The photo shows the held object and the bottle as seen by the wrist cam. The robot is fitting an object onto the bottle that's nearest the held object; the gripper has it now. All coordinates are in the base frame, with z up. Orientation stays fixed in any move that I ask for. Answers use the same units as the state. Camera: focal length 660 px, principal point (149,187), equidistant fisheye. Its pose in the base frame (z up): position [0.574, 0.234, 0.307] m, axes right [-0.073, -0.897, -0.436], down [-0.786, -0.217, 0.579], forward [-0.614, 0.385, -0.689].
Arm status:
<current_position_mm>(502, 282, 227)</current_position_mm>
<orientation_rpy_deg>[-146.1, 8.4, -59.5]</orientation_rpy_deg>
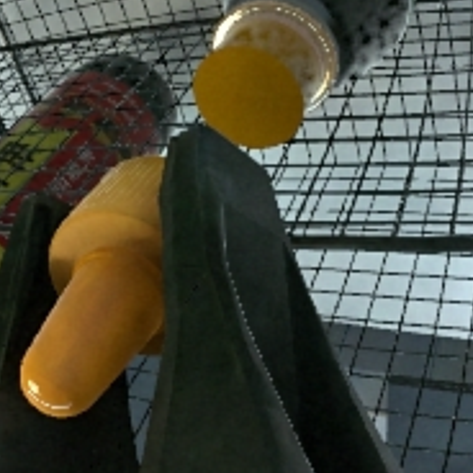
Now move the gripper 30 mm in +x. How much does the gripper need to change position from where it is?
(30, 0, 0)
